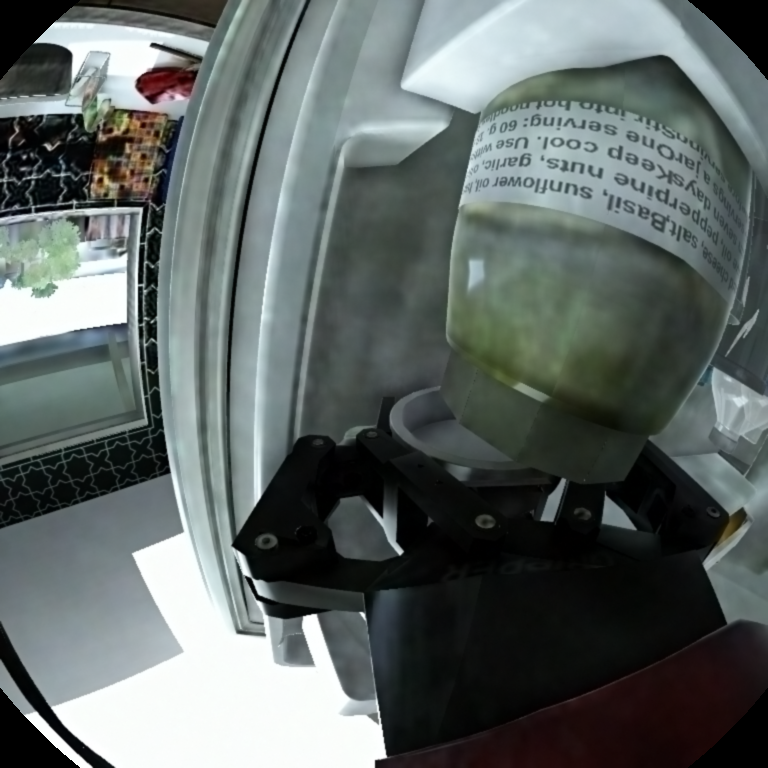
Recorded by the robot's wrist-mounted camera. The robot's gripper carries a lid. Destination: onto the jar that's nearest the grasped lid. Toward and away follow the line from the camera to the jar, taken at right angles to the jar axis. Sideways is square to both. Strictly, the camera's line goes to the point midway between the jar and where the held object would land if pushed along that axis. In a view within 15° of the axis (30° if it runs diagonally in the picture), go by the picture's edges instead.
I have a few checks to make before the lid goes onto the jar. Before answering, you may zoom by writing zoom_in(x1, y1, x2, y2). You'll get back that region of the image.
zoom_in(330, 270, 710, 650)
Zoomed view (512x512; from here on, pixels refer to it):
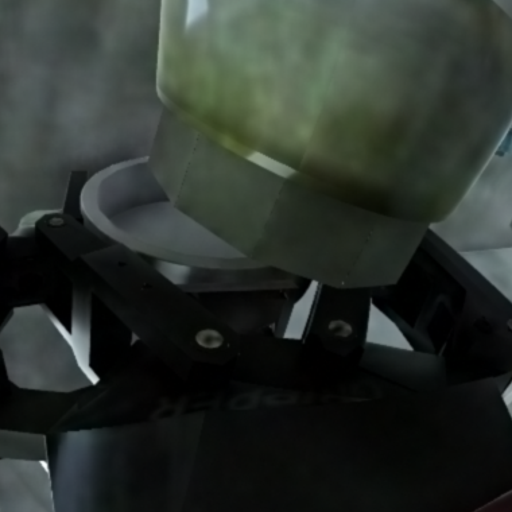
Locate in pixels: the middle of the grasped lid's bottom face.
(205, 197)
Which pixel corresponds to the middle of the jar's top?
(283, 197)
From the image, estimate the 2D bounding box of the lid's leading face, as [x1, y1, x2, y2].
[80, 154, 326, 268]
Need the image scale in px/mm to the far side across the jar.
1.5
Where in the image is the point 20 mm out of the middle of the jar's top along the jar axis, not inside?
(251, 264)
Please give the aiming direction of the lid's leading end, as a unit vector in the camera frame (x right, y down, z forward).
[0.01, -0.94, -0.34]
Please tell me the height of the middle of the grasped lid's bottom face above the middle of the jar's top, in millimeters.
18
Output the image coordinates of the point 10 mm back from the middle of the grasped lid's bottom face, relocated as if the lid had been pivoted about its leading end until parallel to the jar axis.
(194, 225)
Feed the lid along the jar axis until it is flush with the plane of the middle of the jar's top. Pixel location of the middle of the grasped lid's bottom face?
(225, 144)
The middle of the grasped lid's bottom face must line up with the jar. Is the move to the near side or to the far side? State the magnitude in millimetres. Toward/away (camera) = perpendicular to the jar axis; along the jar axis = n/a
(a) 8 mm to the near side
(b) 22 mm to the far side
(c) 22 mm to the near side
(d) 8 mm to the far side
c
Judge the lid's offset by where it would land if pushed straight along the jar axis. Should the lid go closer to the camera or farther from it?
Closer
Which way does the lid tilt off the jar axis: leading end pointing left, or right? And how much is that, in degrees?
12 degrees left
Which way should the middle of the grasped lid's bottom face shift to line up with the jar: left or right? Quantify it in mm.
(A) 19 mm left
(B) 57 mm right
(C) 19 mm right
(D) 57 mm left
C
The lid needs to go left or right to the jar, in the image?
Right
